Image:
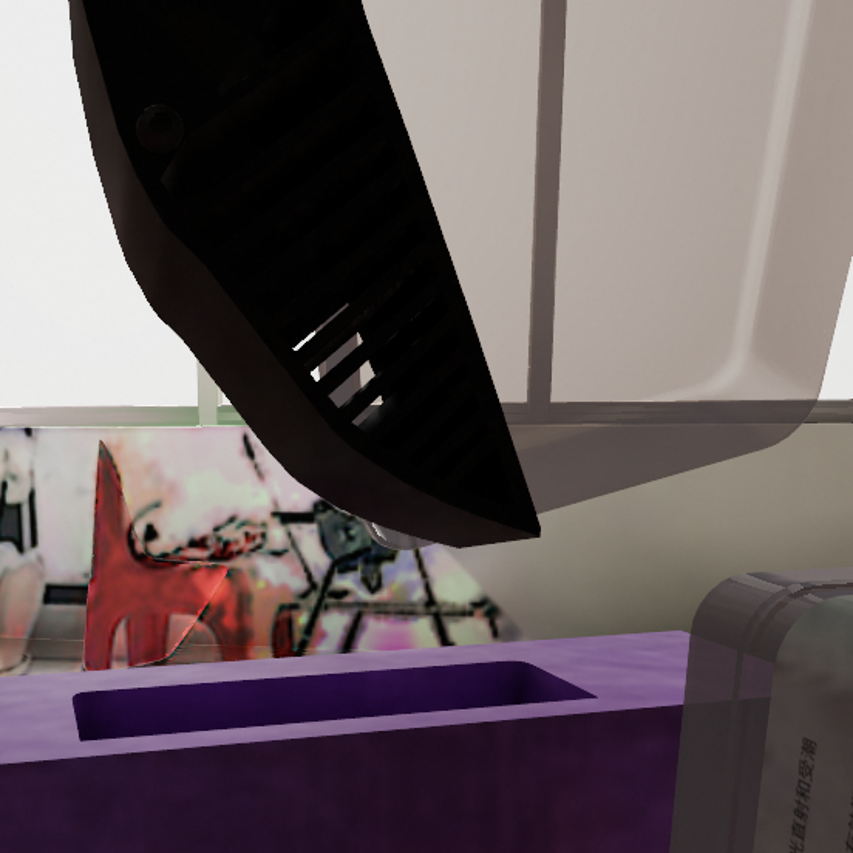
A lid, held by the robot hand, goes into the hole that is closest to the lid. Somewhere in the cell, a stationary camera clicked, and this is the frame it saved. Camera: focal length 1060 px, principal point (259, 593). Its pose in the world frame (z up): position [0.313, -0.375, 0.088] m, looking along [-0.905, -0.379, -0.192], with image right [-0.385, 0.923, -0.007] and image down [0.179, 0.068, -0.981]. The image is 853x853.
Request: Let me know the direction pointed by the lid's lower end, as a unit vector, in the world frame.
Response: [-0.48, -0.07, -0.88]

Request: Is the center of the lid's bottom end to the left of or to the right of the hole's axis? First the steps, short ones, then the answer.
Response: Lower end at (566, 469), hole at (330, 695)
Gap along the axis ≈ 32.9 mm
Pushed straight in, it lands at (555, 682)
Its miss has a component of 225.2 px to the right
Scale that way ≈ 6.66 px/mm
Offset = 225.2 / 6.66 = 33.8 mm
So: right

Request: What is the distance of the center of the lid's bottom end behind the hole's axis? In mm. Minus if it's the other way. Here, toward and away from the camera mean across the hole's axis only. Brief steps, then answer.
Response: Lower end at (566, 469), hole at (330, 695)
Gap along the axis ≈ 32.9 mm
Pushed straight in, it lands at (555, 682)
Its miss has a component of 22.5 px away from the viewer
Scale that way ≈ 1.82 px/mm
Offset = 22.5 / 1.82 = 12.4 mm
So: 12.4

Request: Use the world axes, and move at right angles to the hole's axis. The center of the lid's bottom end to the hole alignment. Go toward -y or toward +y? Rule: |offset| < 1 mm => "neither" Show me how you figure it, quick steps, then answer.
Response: Move to the right ≈ -33.8 mm, along [-0.22, 0.98, 0.00]
Move away from the viewer ≈ -12.4 mm, along [-0.98, -0.22, 0.00]
y: -33.8 × 0.98 + -12.4 × -0.22 = -30.4 mm
So: -y

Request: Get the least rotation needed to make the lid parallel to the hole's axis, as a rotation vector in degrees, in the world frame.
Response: [4, -29, 0]

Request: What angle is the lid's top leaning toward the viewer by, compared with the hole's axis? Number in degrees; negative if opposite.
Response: 29

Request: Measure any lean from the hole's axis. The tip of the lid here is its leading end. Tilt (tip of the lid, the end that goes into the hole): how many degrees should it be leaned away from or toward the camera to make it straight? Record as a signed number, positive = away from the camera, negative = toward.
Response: -29°

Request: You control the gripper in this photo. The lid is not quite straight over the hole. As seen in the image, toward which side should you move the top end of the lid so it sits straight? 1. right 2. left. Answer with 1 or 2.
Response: 1
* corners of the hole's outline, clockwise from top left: (68, 692), (524, 659), (599, 697), (79, 741)
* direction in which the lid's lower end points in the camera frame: [0.12, 0.77, 0.63]
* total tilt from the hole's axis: 29 degrees
